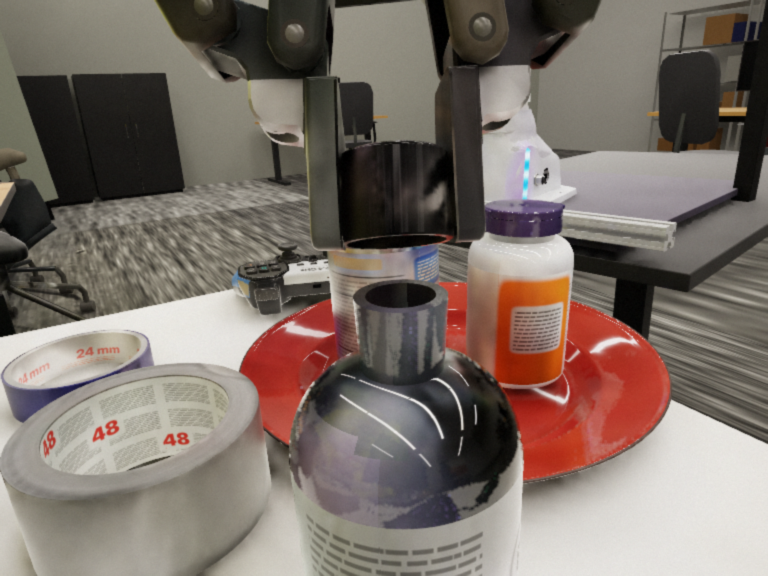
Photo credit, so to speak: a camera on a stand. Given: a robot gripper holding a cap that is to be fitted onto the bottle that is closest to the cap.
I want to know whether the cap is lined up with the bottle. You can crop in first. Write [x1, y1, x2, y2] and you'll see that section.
[260, 100, 540, 380]
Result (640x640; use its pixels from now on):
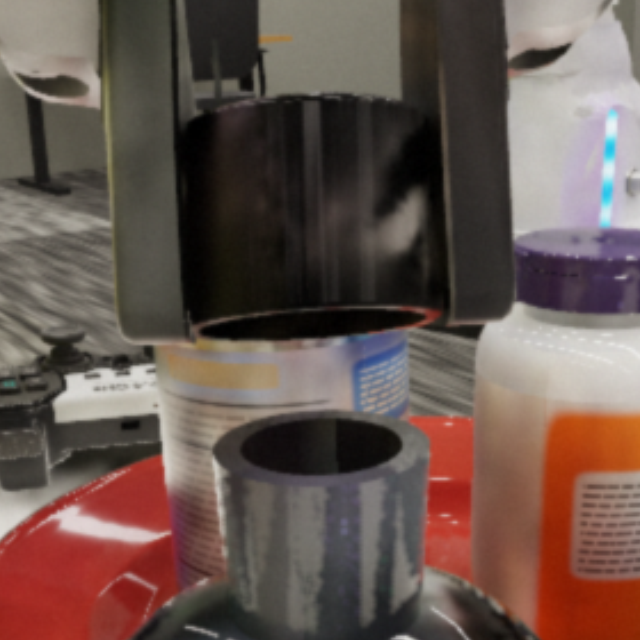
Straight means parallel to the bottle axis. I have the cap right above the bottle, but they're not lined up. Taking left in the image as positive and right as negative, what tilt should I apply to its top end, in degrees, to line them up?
-2°
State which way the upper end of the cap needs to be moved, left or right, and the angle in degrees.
Right, 2 degrees
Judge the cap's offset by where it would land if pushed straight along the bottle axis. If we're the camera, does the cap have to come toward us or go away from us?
toward us
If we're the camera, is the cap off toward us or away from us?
away from us
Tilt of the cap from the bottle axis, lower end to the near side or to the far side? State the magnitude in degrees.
near side, 21°
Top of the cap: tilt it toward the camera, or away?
Toward
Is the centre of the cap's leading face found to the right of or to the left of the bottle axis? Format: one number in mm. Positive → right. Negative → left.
-0.5
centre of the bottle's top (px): (320, 444)
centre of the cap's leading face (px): (312, 326)
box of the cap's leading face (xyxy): [180, 307, 445, 342]
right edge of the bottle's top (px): (430, 440)
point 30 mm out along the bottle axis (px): (310, 145)
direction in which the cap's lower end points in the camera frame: [0.06, 1.00, -0.03]
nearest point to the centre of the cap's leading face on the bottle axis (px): (317, 335)
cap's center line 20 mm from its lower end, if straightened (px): (304, 124)
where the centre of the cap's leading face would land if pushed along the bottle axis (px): (316, 433)
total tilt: 21°
